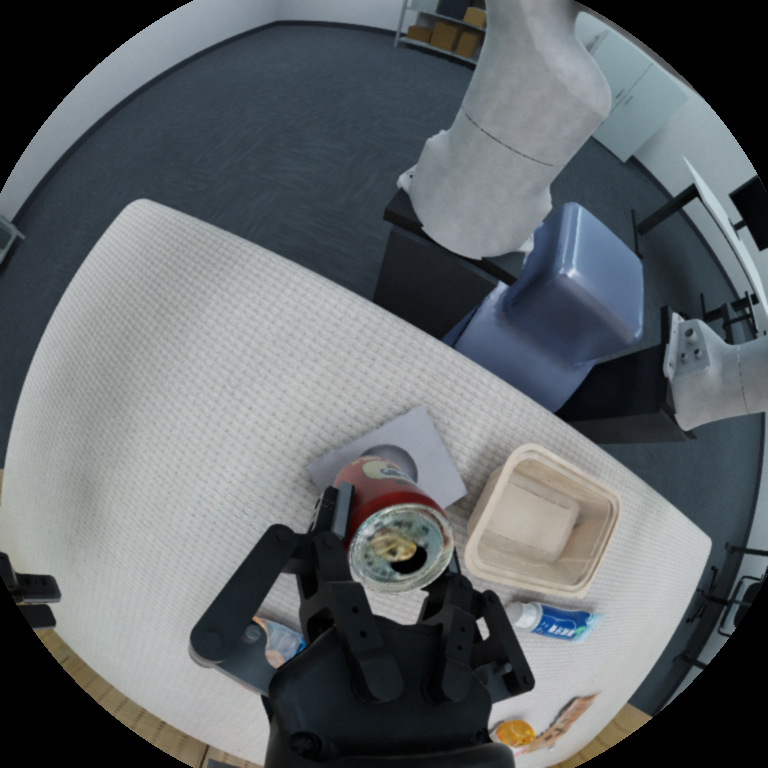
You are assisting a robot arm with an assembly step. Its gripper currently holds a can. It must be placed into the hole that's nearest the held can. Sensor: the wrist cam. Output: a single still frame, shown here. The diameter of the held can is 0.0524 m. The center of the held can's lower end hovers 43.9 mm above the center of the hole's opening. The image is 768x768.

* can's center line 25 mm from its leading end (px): (376, 503)
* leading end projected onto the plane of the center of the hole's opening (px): (365, 480)
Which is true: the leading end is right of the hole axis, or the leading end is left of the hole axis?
left
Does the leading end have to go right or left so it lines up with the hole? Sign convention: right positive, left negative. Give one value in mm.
17.3
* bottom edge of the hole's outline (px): (385, 508)
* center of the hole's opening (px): (385, 477)
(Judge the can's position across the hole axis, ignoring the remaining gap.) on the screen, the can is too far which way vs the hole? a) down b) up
a
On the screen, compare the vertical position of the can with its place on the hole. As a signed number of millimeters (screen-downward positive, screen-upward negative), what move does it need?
-2.6 mm
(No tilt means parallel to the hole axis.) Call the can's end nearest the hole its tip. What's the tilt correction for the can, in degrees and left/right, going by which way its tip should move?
4° right
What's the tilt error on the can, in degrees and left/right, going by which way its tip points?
4° left
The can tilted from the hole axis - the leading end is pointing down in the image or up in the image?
up
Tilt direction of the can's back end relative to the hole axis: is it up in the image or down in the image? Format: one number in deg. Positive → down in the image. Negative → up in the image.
8
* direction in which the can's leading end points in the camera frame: [-0.21, 0.01, 0.98]
